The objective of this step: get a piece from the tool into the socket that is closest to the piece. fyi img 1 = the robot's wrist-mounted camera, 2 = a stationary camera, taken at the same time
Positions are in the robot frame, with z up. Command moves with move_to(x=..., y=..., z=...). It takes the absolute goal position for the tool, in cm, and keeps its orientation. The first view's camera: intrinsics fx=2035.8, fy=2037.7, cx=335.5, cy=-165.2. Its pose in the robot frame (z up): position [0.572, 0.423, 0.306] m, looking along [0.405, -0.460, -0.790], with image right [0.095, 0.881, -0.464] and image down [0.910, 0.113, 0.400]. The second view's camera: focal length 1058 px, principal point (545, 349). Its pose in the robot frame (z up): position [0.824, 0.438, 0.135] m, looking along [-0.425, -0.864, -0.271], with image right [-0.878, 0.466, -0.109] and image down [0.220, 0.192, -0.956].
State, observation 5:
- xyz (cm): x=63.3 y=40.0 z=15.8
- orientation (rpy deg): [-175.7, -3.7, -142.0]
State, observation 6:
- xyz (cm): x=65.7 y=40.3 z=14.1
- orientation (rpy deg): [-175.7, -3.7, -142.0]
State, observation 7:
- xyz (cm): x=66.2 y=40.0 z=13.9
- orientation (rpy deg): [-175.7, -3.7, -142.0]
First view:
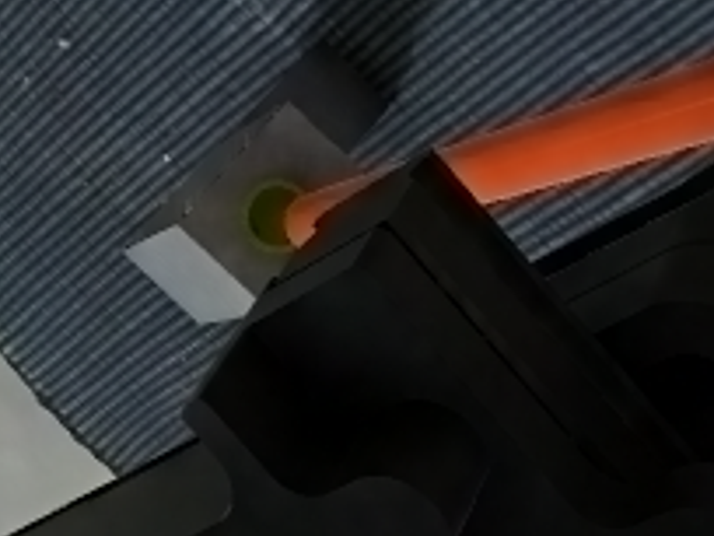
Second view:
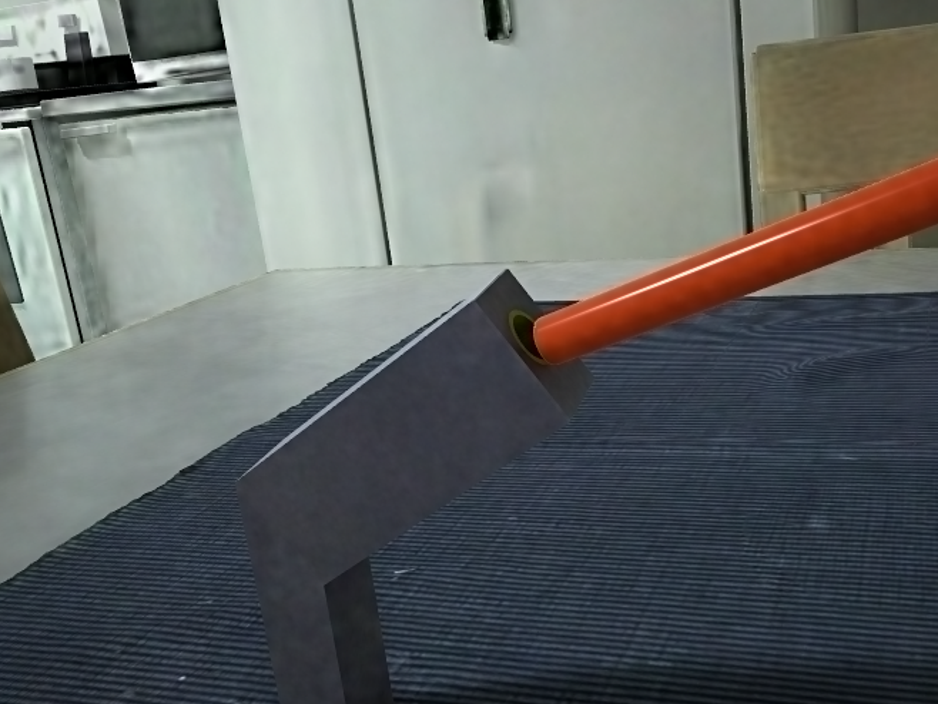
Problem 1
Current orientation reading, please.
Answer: [-175.7, -3.7, -142.0]
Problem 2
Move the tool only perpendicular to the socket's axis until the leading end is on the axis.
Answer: move_to(x=66.0, y=39.7, z=14.1)
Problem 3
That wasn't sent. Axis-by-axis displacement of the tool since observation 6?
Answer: x=0.5 y=-0.3 z=-0.2
